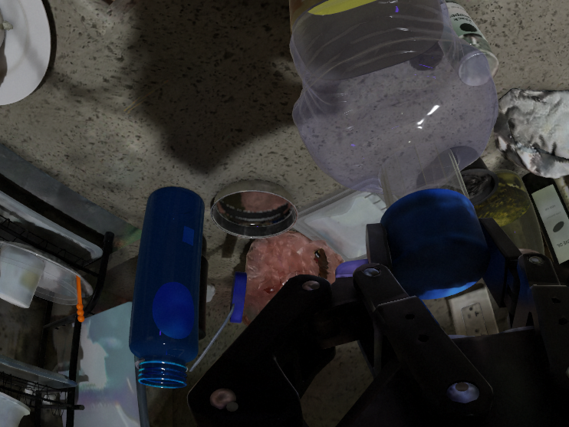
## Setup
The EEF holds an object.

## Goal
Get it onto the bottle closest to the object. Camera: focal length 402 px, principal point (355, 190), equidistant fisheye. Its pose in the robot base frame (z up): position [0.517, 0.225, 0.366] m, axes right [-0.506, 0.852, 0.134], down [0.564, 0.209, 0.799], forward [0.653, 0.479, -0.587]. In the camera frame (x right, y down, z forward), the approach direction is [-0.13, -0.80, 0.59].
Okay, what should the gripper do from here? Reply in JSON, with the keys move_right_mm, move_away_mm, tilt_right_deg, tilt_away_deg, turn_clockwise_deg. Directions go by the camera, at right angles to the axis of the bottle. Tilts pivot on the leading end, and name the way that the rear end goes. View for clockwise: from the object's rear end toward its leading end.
{"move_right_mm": 2.4, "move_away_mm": -0.3, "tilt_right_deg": 1, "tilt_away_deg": 9, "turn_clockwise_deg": 0}

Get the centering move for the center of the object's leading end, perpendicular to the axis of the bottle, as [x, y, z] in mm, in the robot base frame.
[-1.9, 1.4, 0.0]

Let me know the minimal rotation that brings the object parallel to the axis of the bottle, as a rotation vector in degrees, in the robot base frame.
[-7, 5, 0]

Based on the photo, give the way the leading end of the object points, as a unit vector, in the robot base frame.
[0.09, 0.13, -0.99]

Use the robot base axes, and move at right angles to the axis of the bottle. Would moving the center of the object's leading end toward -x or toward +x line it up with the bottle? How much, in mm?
-x, 1.9 mm

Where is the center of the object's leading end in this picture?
(427, 221)

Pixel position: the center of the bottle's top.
(429, 208)

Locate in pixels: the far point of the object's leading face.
(434, 248)

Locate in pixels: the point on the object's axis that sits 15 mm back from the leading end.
(433, 249)

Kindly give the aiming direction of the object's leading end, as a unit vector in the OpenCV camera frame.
[-0.07, -0.71, 0.70]

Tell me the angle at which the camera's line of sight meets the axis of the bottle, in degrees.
58.9°

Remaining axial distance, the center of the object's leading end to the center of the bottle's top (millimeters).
5.7 mm

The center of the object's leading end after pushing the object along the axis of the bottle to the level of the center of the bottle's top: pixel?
(424, 210)

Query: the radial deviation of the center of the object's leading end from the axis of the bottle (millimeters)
2.4 mm
